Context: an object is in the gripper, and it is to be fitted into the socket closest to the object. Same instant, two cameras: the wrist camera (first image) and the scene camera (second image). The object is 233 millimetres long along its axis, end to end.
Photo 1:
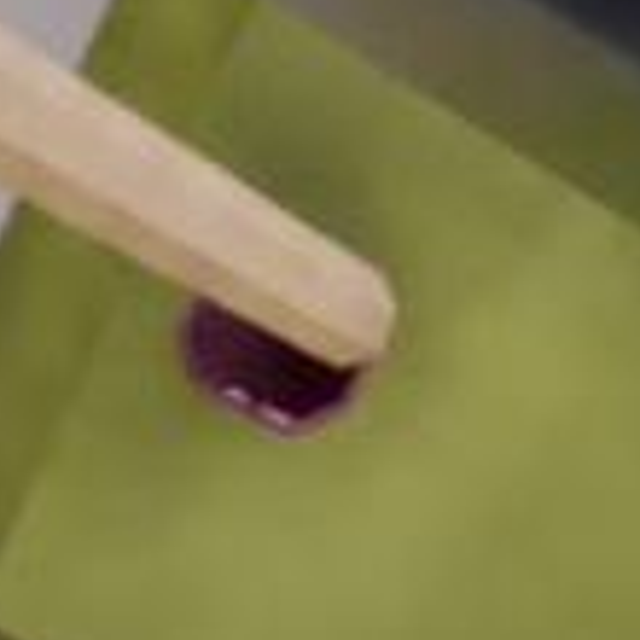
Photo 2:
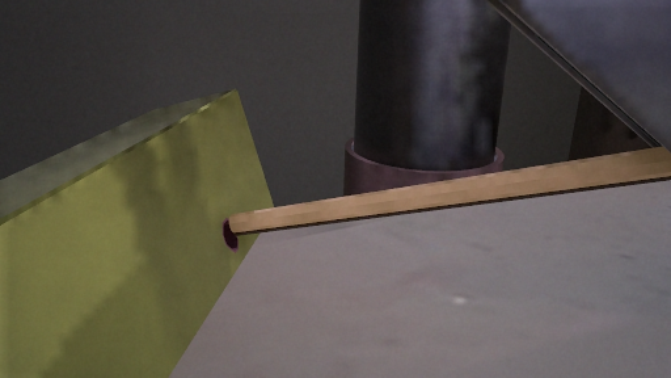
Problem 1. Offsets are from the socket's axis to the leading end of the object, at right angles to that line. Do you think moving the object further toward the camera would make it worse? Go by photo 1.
Yes

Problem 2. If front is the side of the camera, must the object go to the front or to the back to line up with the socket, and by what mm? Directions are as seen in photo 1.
To the back, 3.3 mm.

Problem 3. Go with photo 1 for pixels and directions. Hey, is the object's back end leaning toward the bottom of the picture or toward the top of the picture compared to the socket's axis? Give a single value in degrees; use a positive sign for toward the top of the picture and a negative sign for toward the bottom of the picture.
+1.3

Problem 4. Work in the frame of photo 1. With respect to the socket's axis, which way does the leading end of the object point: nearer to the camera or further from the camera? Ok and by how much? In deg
nearer, 2.9°
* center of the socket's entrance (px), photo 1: [279, 330]
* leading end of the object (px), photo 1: [337, 309]
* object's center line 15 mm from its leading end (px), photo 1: [168, 209]
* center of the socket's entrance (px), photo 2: [230, 236]
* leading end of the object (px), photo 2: [232, 225]
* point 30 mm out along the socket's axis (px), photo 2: [346, 213]
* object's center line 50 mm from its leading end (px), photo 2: [439, 196]
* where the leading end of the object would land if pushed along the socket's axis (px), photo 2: [223, 227]
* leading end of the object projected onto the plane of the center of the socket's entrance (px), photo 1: [359, 321]

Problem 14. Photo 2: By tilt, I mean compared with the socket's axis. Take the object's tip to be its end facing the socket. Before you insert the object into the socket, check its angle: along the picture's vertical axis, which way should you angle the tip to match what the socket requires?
Down

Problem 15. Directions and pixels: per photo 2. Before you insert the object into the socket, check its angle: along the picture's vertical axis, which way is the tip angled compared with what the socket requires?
Up
